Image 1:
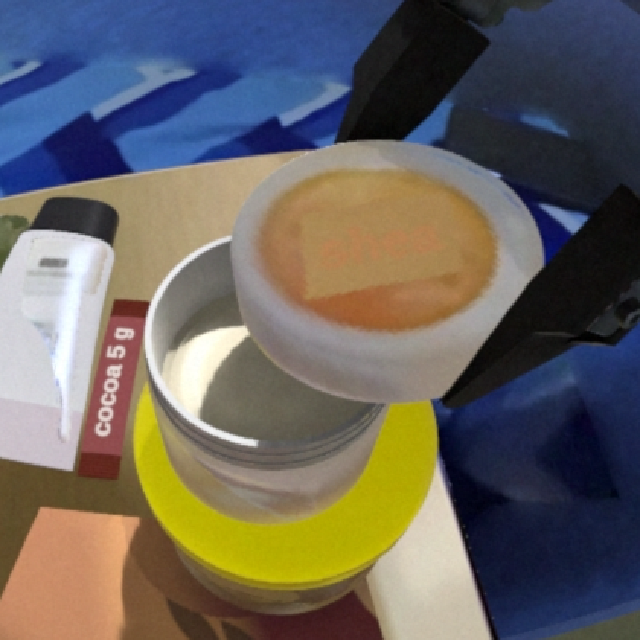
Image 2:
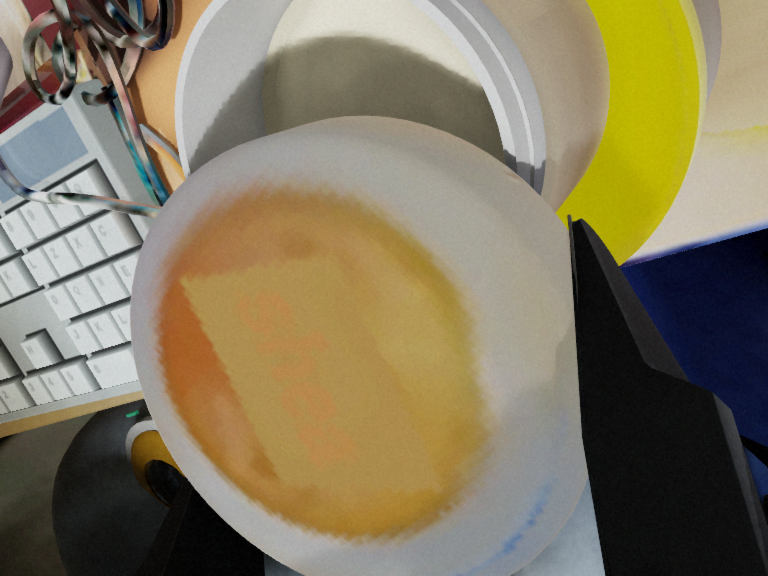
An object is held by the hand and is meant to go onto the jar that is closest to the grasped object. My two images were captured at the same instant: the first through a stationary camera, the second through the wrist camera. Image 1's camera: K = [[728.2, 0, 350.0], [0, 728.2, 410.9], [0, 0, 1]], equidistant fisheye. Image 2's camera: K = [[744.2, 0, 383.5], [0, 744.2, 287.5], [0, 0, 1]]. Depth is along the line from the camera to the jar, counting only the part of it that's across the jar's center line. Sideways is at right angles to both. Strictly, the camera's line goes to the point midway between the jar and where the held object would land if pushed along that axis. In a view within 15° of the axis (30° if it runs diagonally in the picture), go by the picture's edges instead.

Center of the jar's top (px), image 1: (273, 328)
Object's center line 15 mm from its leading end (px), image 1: (388, 234)
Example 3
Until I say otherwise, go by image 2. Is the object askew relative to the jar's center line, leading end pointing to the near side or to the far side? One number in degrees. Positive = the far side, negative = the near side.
8
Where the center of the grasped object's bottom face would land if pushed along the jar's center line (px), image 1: (377, 307)
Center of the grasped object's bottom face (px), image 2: (377, 345)
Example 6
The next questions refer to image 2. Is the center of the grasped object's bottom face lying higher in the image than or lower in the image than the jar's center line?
Lower
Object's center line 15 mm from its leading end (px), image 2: (333, 389)
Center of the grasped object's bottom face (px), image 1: (385, 280)
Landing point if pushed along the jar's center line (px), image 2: (410, 310)
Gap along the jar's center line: 11 mm
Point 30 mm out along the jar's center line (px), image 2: (207, 243)
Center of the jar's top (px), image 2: (329, 169)
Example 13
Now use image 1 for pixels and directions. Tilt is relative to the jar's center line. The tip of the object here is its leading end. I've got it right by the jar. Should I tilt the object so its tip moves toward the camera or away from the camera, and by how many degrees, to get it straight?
Tip away from the camera, 5°
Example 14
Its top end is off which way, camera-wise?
Away from the camera.
